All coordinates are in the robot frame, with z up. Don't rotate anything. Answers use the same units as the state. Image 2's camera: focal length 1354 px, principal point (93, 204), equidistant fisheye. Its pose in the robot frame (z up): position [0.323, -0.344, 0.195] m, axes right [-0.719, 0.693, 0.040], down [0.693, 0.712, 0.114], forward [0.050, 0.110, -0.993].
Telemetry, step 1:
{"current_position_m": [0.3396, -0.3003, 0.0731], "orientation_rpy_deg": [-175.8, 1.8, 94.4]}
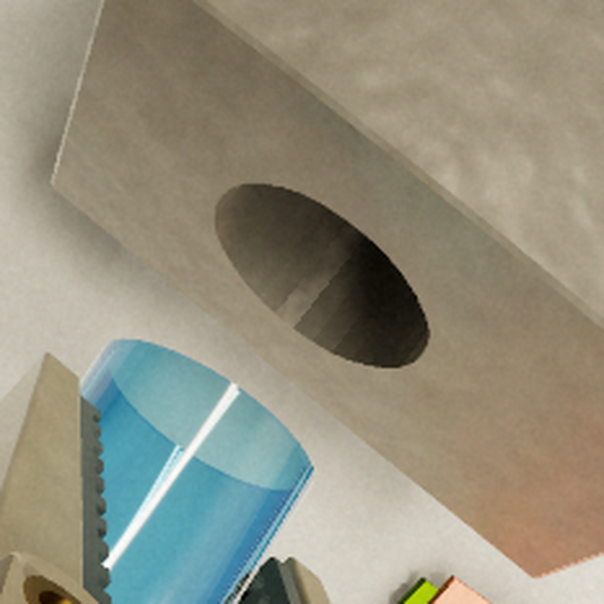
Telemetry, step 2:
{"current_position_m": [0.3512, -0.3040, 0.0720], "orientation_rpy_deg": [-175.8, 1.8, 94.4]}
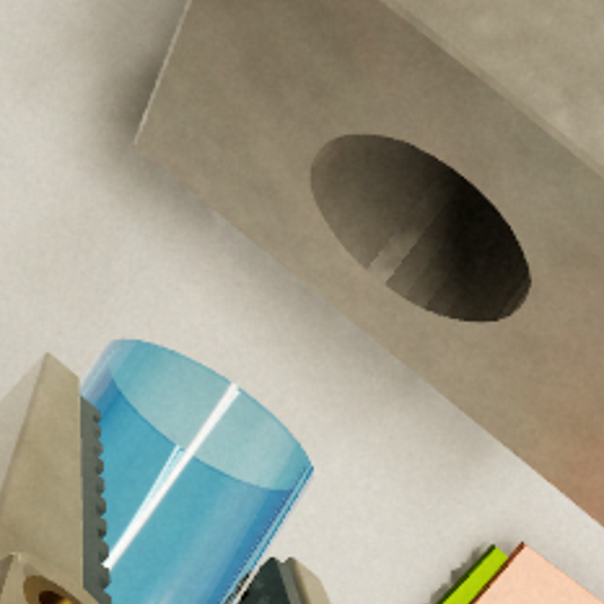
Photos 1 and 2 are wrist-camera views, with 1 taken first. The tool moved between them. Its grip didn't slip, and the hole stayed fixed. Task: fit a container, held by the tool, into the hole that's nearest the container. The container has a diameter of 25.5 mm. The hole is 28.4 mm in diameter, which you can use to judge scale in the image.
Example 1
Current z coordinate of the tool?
0.0720 m

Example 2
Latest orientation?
[-175.8, 1.8, 94.4]

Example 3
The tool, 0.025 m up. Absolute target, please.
[0.3512, -0.3040, 0.0970]
